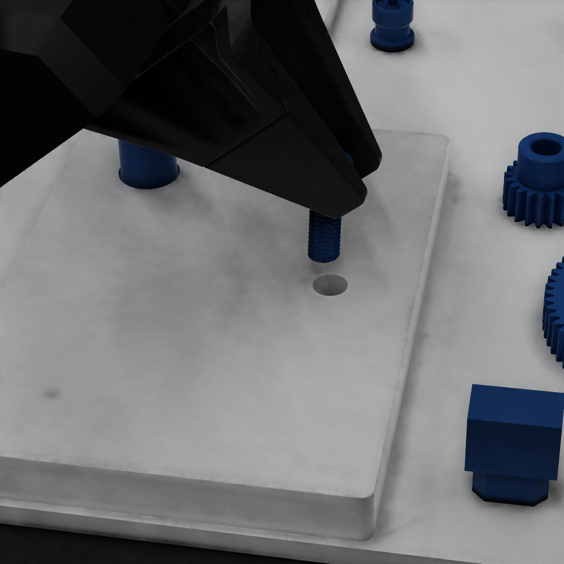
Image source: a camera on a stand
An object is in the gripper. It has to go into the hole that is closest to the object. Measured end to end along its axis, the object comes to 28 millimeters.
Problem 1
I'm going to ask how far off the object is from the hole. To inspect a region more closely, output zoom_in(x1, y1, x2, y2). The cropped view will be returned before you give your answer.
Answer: zoom_in(260, 160, 400, 300)
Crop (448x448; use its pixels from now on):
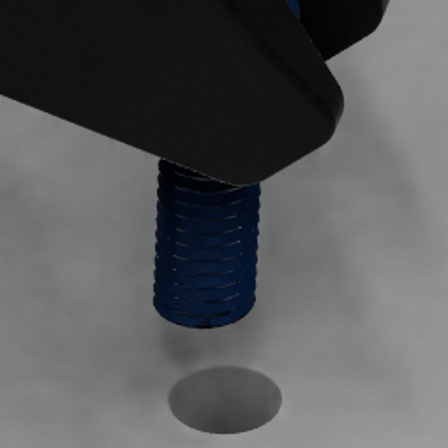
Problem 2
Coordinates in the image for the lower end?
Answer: x=204, y=302
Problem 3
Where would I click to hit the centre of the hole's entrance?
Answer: x=225, y=398
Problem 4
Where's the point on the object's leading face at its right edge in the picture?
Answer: x=255, y=304
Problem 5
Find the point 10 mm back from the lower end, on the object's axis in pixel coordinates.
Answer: x=208, y=197
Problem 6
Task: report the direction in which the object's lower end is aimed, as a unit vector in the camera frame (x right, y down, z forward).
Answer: [-0.02, 0.82, 0.57]
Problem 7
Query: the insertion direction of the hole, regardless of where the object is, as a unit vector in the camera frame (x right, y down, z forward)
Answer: [0.02, 0.79, 0.61]
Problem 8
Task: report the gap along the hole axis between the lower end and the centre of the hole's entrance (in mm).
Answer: 7
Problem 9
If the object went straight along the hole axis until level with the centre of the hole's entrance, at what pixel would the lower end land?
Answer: x=204, y=372
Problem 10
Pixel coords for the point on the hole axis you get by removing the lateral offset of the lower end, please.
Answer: x=224, y=328
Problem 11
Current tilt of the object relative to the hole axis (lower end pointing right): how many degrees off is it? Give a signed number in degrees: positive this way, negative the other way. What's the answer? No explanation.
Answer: -2.6
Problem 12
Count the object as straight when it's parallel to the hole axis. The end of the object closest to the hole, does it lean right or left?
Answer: It leans left.
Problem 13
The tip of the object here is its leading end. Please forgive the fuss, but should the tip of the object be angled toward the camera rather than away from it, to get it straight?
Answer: No
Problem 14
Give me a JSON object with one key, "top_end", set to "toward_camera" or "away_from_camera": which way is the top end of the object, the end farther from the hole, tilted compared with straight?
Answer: {"top_end": "away_from_camera"}
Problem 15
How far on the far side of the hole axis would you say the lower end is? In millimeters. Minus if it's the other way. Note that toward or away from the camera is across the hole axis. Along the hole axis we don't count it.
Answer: 3
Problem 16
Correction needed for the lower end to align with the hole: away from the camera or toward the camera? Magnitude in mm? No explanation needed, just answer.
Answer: 3 mm toward
